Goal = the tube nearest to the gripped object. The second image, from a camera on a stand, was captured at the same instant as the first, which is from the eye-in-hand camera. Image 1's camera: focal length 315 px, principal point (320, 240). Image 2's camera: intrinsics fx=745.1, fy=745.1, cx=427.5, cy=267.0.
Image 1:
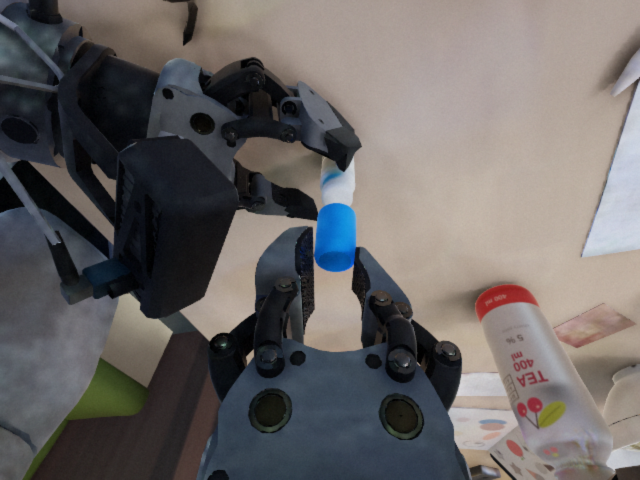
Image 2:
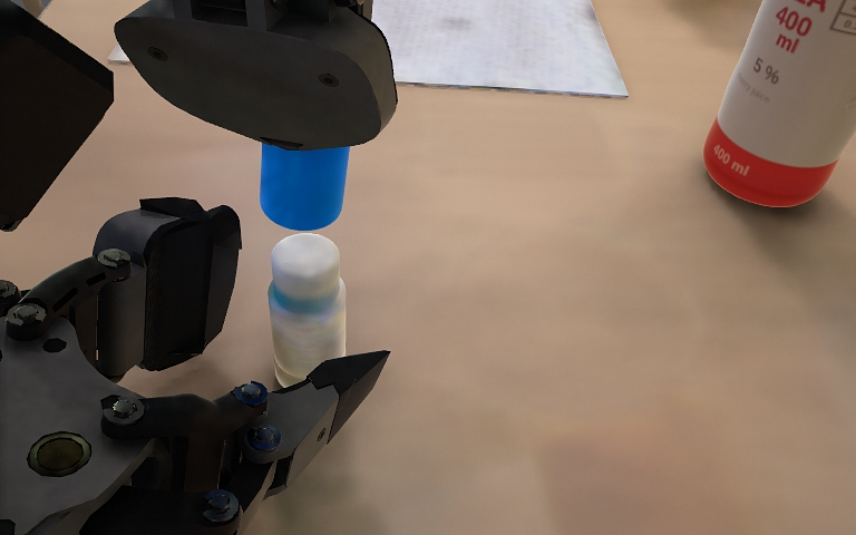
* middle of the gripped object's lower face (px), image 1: (336, 217)
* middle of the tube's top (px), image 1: (337, 199)
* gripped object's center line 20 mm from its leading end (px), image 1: (335, 240)
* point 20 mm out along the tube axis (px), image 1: (336, 217)
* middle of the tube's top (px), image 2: (305, 253)
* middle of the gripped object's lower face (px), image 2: (301, 202)
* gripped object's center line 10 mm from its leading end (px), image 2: (303, 177)
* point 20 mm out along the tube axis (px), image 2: (303, 205)
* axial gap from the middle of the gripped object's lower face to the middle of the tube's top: 21 mm
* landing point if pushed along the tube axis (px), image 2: (303, 252)
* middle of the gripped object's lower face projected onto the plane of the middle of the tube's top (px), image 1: (337, 199)
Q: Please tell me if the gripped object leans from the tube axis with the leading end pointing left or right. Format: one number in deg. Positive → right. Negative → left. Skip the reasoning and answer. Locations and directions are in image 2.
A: -6
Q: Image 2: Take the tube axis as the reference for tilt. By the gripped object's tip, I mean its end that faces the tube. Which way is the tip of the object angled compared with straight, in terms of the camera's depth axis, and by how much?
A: Away from the camera, 3°
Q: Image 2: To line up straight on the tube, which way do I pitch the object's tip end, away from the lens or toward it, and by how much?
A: Toward the lens, 3°
